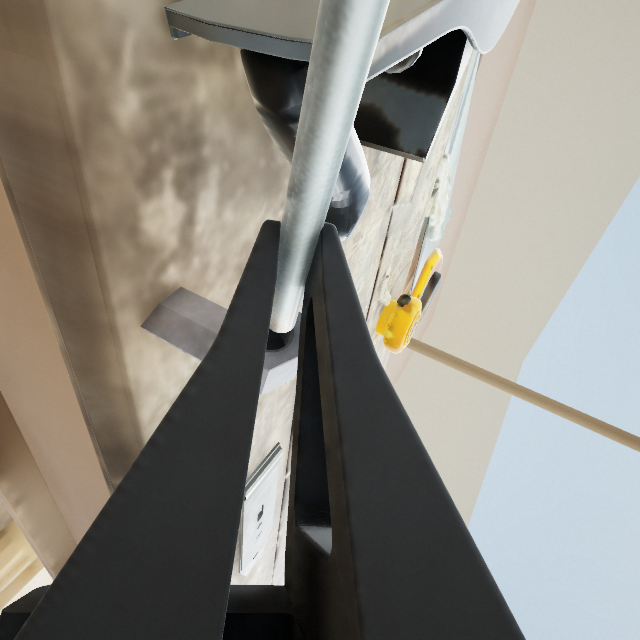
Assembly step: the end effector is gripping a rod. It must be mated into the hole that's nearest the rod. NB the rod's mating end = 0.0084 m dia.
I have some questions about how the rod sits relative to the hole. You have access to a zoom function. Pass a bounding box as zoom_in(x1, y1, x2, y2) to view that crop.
zoom_in(170, 230, 340, 400)
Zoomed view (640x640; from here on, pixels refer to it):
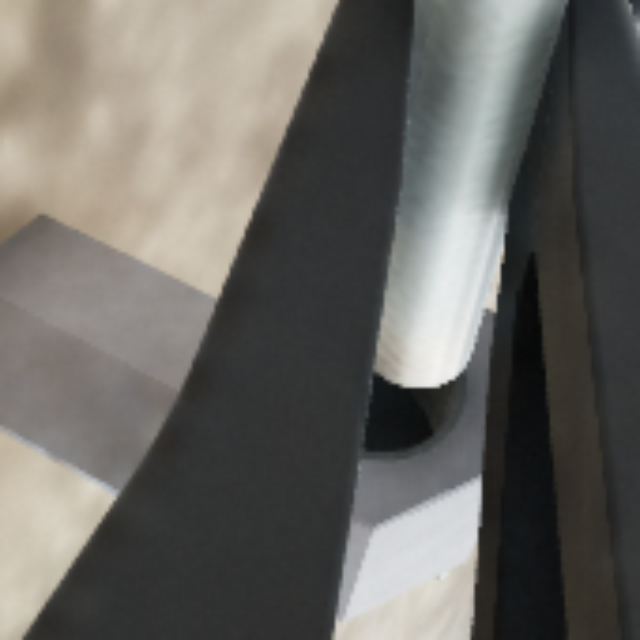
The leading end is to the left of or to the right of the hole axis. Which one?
right
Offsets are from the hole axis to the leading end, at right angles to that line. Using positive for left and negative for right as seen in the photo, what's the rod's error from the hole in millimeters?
-2 mm
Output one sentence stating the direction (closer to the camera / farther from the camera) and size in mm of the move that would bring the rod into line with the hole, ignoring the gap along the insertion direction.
Move it 2 mm farther from the camera.
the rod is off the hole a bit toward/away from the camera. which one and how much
toward, 2 mm
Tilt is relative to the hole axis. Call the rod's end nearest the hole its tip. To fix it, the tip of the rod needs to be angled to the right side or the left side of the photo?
It needs to be angled to the left side.
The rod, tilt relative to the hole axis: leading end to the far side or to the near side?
near side
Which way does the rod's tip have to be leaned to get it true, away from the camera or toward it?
Away
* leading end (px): (414, 344)
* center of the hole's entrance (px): (378, 379)
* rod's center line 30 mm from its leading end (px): (478, 76)
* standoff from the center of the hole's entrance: 10 mm
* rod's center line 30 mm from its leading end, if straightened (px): (489, 102)
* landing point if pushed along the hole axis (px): (395, 404)
